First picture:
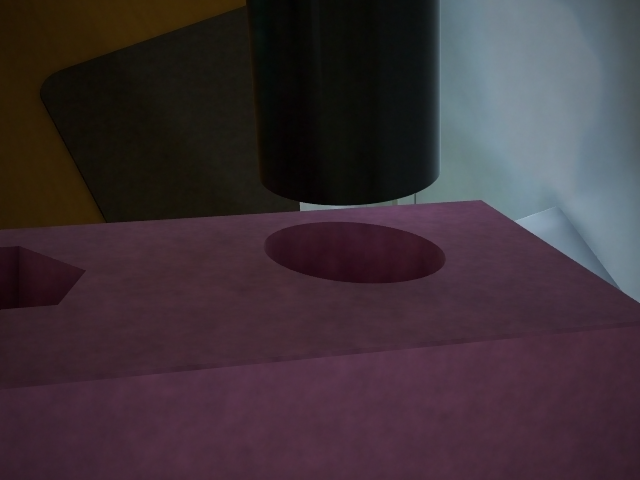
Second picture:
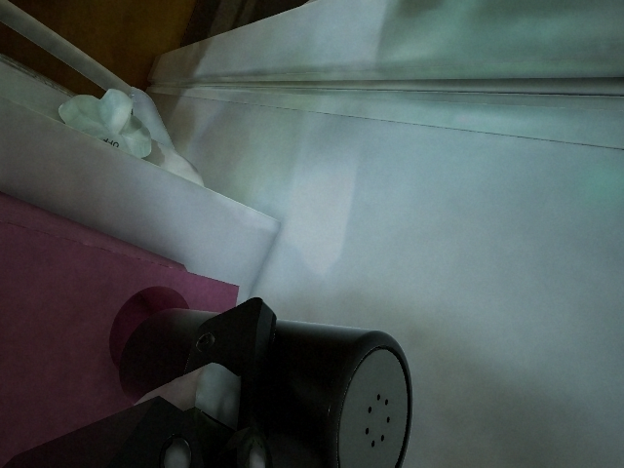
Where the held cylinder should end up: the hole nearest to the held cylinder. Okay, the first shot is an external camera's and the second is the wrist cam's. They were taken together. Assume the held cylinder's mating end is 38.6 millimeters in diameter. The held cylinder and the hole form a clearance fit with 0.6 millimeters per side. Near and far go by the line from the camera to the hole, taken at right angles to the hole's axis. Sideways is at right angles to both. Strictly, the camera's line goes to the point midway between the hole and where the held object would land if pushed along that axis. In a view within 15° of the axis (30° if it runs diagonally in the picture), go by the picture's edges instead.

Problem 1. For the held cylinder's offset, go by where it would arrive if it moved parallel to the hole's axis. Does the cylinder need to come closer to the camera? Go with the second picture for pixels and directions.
No.
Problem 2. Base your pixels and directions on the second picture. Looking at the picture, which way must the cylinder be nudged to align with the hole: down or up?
Up
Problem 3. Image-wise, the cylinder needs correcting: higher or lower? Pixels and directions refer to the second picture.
Higher
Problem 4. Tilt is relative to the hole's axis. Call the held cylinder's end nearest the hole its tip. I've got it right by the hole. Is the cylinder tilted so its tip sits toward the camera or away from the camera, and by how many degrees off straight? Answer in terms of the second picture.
Tip away from the camera, 7°
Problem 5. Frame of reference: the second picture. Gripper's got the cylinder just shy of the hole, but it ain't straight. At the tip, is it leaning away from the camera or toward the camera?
Away
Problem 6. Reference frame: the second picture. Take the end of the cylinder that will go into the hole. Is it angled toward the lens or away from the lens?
Away from the lens
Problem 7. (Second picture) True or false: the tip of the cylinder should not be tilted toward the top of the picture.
True
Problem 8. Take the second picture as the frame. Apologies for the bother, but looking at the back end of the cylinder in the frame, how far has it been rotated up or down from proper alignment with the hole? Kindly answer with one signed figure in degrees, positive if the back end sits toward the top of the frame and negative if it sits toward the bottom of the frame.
-2°
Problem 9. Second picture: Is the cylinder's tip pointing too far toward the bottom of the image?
No
